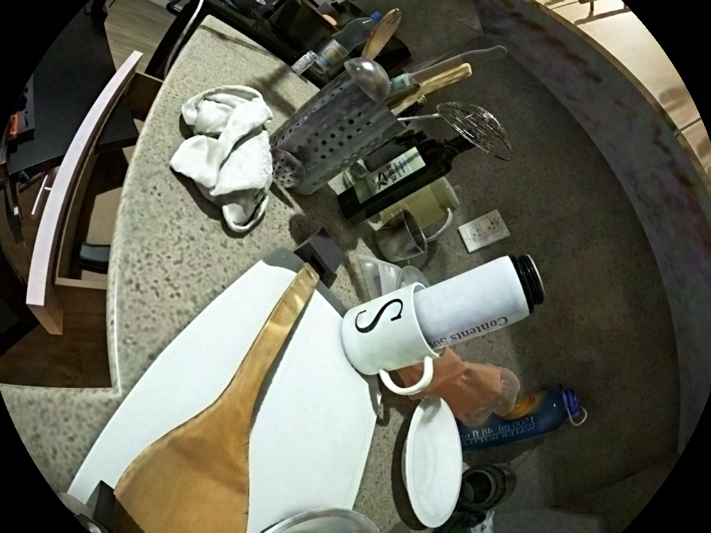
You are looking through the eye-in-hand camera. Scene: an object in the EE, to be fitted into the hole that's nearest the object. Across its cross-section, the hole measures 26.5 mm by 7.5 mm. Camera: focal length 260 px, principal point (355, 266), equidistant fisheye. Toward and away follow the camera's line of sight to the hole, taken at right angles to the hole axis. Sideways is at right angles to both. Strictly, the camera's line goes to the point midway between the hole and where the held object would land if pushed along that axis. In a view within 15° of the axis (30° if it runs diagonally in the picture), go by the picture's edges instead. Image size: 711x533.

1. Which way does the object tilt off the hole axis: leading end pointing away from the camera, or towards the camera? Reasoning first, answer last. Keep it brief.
If it were straight, the object would be seen about 40° from end-on
It's seen about 26° from end-on
Its tail end leans 40 - 26 = 14° towards the camera, so its leading end points away from the camera
Answer: Away
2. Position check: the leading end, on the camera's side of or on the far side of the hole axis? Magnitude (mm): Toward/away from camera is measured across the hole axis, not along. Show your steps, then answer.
Leading end at (312, 270), hole at (317, 264)
Gap along the axis ≈ 12.8 mm
Pushed straight in, it lands at (316, 264)
Its miss has a component of 1.2 px away from the camera
Scale that way ≈ 0.64 px/mm
Offset = 1.2 / 0.64 = 1.9 mm
Answer: Far side, 1.9 mm
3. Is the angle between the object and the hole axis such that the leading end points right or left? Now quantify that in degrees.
Left, 3 degrees
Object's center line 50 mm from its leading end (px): (301, 288)
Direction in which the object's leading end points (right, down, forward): [0.07, -0.36, 0.93]
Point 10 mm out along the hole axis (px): (314, 268)
